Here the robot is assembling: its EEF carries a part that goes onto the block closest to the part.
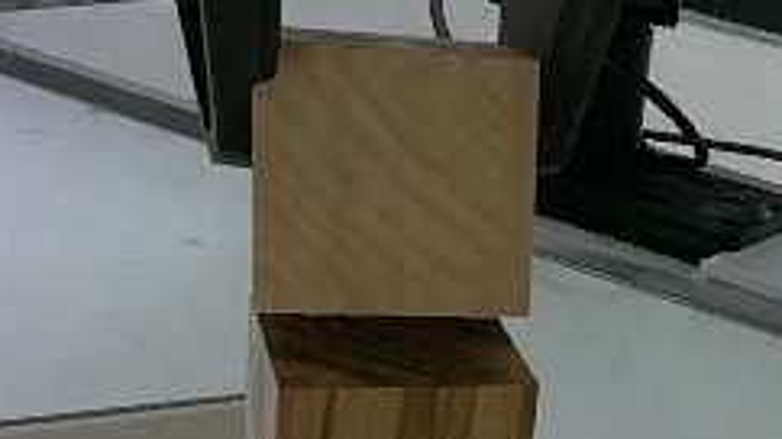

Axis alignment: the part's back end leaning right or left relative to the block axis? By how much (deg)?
left, 3°

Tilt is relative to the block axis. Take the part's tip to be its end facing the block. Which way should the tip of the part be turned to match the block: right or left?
Left

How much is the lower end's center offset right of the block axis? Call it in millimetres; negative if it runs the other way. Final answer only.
0

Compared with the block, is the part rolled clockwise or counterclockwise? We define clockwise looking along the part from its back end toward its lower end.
clockwise

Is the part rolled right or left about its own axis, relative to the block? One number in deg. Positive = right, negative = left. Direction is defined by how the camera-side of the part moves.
-9

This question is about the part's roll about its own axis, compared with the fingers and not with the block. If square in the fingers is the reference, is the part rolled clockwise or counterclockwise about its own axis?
clockwise

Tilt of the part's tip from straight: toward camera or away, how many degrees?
Toward, 10°

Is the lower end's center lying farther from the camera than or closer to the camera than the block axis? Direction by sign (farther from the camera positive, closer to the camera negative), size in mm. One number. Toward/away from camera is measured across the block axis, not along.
1
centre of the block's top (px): (391,336)
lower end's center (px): (392,290)
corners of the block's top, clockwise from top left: (247,290), (485,292), (542,384), (276,389)
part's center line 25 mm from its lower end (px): (396,80)
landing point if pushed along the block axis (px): (389,333)
